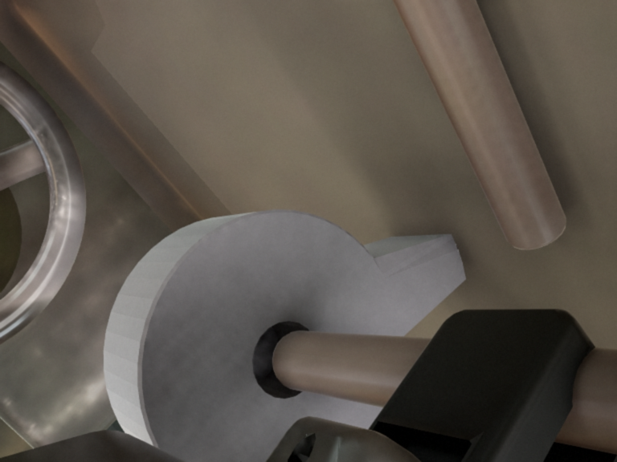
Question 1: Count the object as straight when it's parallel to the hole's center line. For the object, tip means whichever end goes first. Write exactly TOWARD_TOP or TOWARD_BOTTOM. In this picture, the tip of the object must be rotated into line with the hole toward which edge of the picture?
TOWARD_TOP

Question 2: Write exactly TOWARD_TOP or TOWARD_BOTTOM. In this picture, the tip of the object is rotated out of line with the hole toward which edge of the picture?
TOWARD_BOTTOM

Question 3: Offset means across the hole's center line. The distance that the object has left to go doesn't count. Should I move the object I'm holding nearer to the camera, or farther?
I should move it nearer.

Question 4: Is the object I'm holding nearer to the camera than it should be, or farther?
It's farther than it should be.

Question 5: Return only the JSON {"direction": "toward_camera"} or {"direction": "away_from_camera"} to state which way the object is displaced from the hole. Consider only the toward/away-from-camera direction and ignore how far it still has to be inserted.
{"direction": "away_from_camera"}
